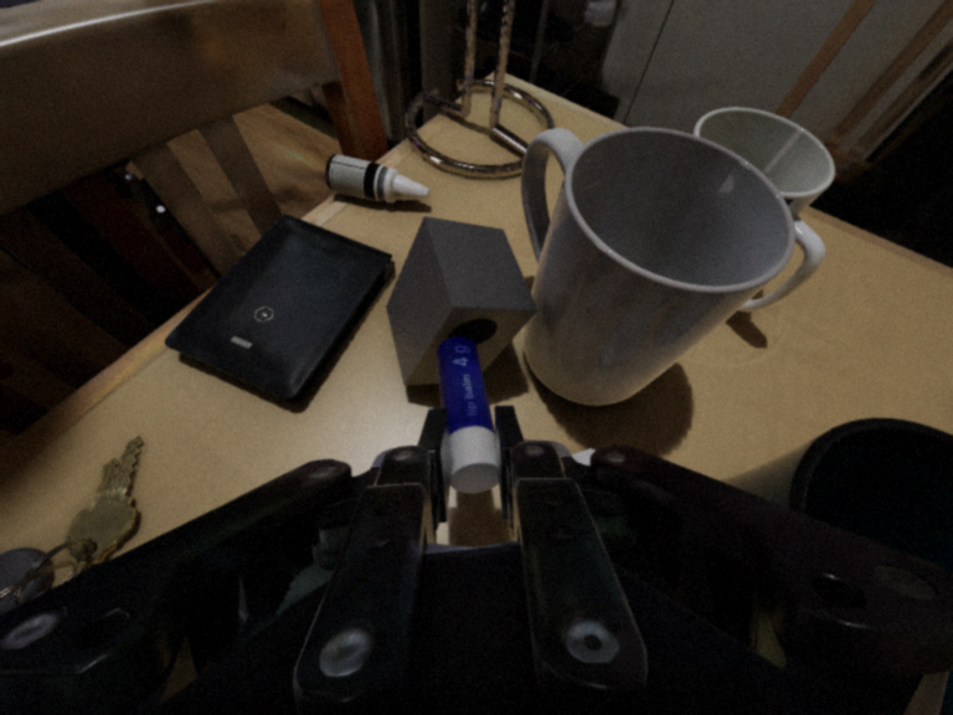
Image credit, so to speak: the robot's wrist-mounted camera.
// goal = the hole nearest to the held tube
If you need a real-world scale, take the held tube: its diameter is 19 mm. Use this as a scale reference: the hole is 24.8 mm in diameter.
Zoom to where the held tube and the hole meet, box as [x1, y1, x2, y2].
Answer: [320, 290, 560, 530]
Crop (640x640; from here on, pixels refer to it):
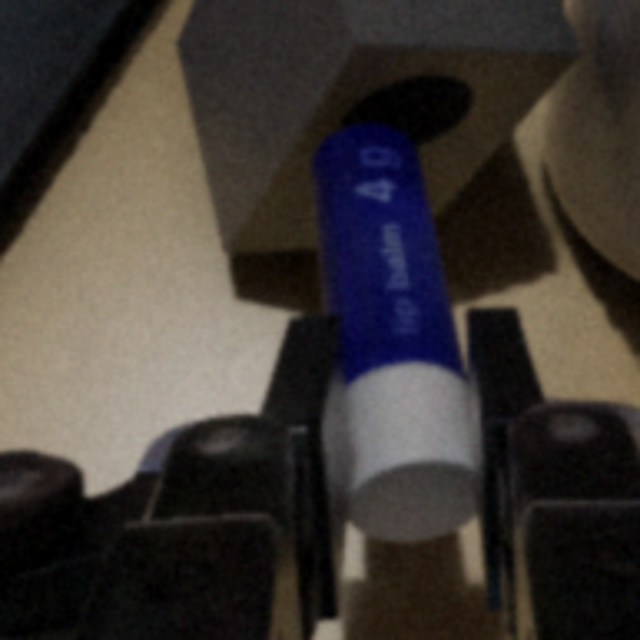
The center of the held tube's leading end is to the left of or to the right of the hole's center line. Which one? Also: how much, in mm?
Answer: 9.8 mm left
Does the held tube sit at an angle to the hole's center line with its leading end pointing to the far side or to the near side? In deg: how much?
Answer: 23 degrees to the far side
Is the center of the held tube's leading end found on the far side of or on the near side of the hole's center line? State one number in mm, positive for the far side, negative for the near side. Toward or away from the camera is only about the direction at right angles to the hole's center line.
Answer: -4.3
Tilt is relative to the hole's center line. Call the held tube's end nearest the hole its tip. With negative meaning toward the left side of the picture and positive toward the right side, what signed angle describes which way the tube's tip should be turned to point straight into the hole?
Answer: -4°
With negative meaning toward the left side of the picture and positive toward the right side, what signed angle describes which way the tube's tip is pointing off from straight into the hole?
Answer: +4°
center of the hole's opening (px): (407, 115)
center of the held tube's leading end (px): (364, 165)
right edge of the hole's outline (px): (473, 94)
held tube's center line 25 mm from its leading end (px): (380, 268)
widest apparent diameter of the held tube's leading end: 110 px
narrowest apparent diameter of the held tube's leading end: 83 px
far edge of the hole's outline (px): (415, 146)
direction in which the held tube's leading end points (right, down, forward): [-0.14, -0.65, 0.75]
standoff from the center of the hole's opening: 9.3 mm
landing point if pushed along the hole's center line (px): (351, 121)
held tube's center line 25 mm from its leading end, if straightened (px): (404, 296)
